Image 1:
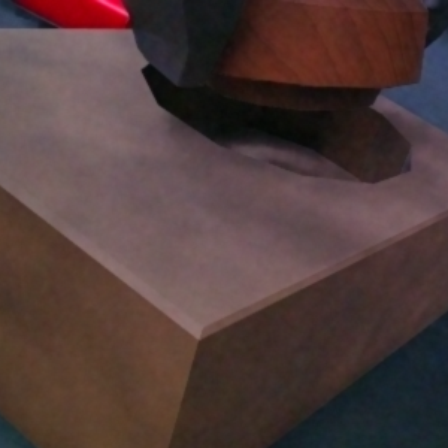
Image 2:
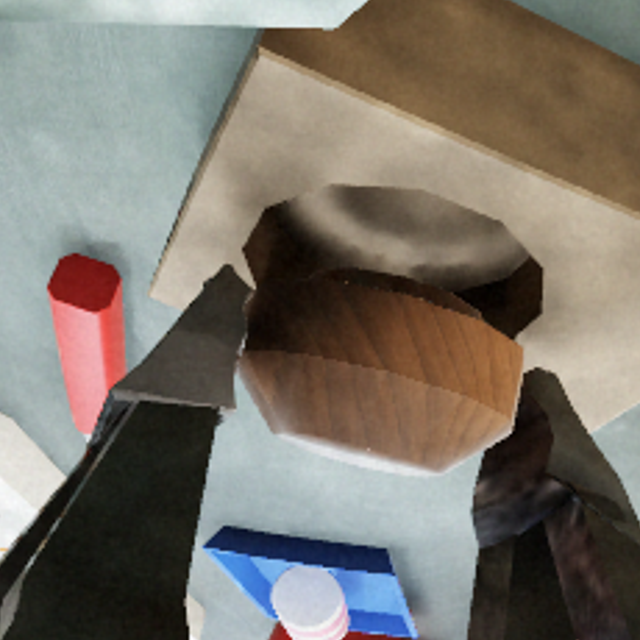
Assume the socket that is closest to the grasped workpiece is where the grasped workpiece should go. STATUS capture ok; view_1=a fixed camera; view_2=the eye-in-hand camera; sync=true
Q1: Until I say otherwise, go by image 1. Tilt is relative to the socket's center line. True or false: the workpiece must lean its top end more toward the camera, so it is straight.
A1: True
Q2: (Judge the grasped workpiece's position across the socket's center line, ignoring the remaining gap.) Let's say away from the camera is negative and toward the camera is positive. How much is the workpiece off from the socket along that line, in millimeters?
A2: +0.9 mm
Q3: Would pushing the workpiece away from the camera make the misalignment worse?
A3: No
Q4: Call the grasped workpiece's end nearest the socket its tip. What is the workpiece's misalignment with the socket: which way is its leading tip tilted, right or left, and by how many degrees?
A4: Right, 14 degrees
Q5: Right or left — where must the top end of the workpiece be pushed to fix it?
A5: It must be pushed to the right.
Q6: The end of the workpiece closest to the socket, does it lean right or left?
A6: It leans right.
